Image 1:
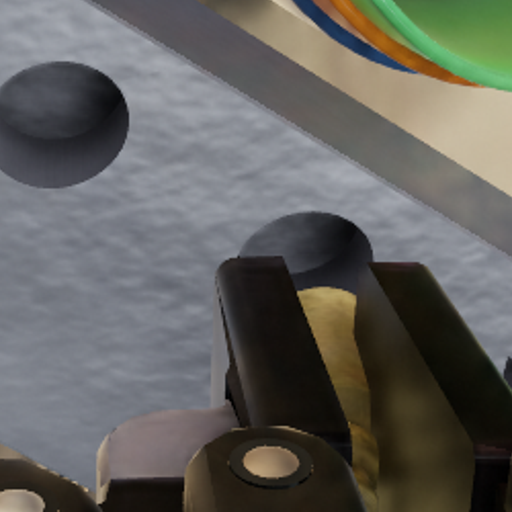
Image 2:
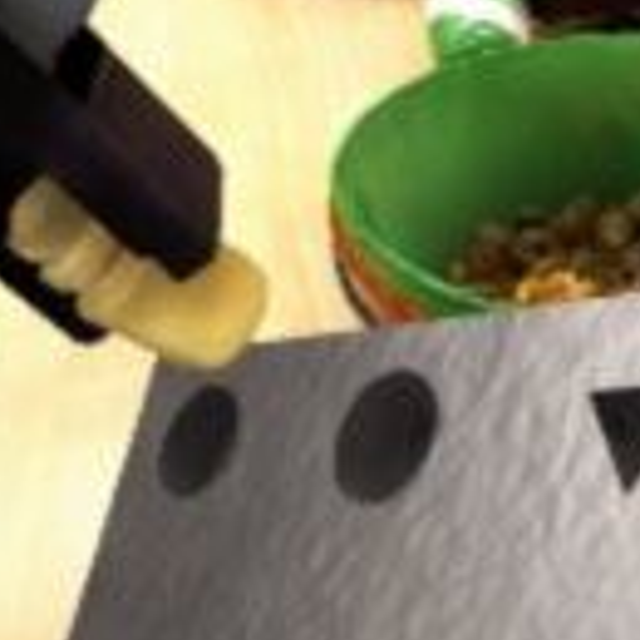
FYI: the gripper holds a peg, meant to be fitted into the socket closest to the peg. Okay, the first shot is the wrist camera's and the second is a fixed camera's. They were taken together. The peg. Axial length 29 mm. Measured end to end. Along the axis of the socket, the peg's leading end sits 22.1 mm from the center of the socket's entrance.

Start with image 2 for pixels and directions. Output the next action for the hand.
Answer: Swing the peg's tail end 3 degrees toward the top of the picture and 2 degrees toward the viewer, pivoting on its leading end. Shift the peg 3.0 mm toward the bottom of the picture and 8.1 mm toward the viewer. Then push it straight in.
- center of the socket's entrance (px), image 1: x=303, y=270
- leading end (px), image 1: x=314, y=333
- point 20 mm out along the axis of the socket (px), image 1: x=322, y=383
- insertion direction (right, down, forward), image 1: [0.01, -0.47, 0.88]
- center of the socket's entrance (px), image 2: x=384, y=436
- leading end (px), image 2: x=234, y=318
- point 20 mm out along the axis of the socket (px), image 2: x=270, y=370
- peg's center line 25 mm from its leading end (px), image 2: x=56, y=224
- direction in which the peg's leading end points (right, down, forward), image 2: [0.79, 0.44, 0.43]
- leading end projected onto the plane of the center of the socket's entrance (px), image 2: x=358, y=392
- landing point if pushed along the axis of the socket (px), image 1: x=293, y=211

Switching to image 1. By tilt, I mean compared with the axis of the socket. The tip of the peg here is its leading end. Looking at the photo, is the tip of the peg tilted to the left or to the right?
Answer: To the right.

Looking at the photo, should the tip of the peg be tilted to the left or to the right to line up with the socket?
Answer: To the left.
